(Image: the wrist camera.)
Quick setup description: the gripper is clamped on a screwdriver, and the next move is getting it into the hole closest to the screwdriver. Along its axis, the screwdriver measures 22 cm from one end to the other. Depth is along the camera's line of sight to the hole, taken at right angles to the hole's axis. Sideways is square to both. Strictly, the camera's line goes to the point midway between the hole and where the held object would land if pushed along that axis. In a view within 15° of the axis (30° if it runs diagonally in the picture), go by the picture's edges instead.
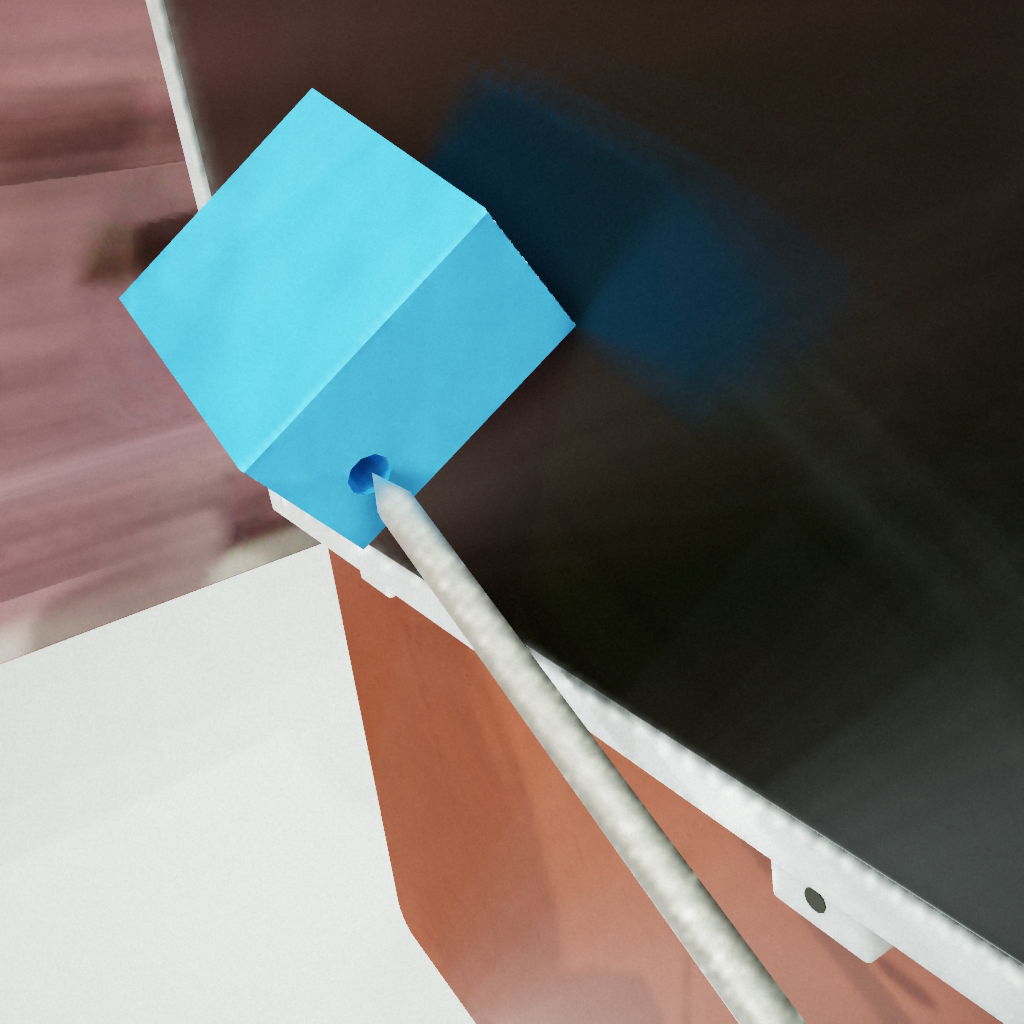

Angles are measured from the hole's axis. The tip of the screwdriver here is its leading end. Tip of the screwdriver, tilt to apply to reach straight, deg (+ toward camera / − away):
-9°
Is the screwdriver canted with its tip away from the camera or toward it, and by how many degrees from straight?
Tip toward the camera, 9°
